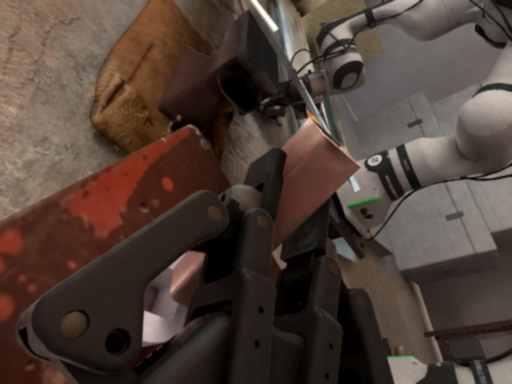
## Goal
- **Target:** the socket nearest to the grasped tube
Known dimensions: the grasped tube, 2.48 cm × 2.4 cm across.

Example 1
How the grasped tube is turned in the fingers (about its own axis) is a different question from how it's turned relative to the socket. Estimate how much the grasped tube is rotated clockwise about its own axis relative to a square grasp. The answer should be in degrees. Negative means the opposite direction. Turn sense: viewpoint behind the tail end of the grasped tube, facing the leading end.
1

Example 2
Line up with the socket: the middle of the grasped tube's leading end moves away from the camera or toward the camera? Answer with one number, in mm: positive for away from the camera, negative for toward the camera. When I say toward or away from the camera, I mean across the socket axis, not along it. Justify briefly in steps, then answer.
Leading end at [190, 289], socket at [160, 289]
Gap along the axis ≈ 9.0 mm
Pushed straight in, it lands at [183, 292]
Its miss has a component of 20.3 px away from the camera
Scale that way ≈ 1.73 px/mm
Offset = 20.3 / 1.73 = 11.7 mm
Answer: -11.7

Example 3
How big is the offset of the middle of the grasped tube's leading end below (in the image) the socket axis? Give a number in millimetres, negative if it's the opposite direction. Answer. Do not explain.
6.6

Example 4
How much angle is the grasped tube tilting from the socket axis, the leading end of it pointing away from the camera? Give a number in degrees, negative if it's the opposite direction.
-20

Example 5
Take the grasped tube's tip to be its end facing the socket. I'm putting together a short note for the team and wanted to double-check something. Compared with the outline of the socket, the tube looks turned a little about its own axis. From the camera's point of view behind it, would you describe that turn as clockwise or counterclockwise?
Clockwise

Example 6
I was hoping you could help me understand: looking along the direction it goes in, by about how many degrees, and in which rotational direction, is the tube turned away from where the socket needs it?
2° clockwise

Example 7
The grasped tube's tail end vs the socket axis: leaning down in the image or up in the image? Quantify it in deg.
up, 19 degrees

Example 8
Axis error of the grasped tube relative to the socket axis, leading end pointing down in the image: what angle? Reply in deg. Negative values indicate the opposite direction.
19

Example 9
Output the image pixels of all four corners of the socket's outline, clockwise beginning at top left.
[148, 258], [187, 275], [172, 321], [129, 304]

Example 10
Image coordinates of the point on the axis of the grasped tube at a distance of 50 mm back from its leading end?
[250, 228]

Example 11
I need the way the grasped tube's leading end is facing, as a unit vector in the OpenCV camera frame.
[-0.64, 0.69, 0.32]

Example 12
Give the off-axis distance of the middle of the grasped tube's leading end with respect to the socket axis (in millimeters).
13.5 mm
